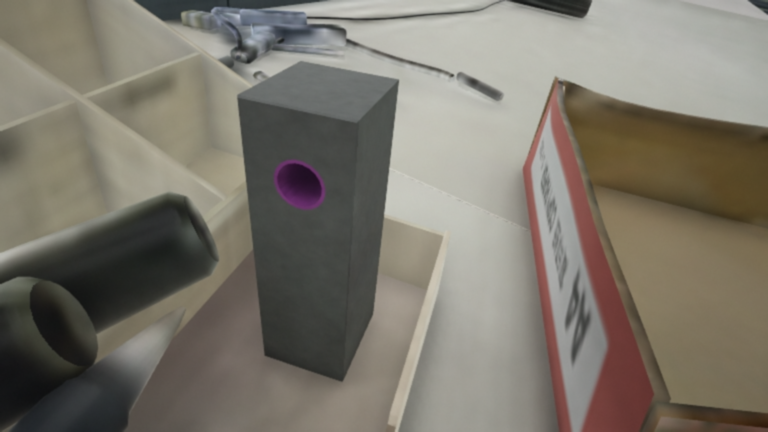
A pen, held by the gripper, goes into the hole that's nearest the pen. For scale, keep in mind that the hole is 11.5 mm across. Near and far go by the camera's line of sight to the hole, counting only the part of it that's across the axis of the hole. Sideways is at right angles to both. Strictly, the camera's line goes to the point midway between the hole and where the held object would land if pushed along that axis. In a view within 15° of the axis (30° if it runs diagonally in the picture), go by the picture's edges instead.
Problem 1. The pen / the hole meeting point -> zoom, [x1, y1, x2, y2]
[60, 80, 410, 430]
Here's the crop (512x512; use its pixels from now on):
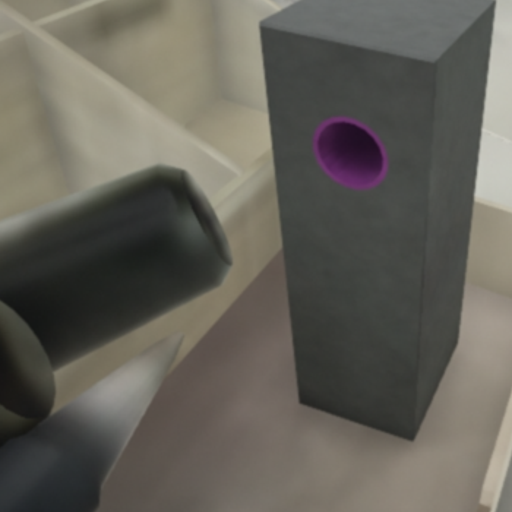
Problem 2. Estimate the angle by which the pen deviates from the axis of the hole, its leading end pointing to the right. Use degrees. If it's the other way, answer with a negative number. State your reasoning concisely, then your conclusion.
Leading end at (180, 334)
10 mm back along its center line: (116, 404)
If it were straight, that would be at (115, 402)
The difference has a component of 2.0 px to the right
At about 10.01 px/mm, that's 2.0 / 10.01 = 0.2 mm
Its tail end leans asin(0.2 / 10) = 1° that way, so its leading end points to the left
So: -1
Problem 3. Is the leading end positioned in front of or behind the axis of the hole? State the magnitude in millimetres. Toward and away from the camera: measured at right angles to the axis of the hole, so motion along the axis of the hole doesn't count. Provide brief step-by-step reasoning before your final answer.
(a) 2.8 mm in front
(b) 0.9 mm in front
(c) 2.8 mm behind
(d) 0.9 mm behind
Leading end at (180, 334), hole at (350, 154)
Gap along the axis ≈ 40.2 mm
Pushed straight in, it lands at (342, 164)
Its miss has a component of 13.1 px away from the viewer
Scale that way ≈ 4.62 px/mm
Offset = 13.1 / 4.62 = 2.8 mm
So: c
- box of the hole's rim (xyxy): [317, 121, 382, 184]
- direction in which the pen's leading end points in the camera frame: [0.30, -0.55, 0.78]
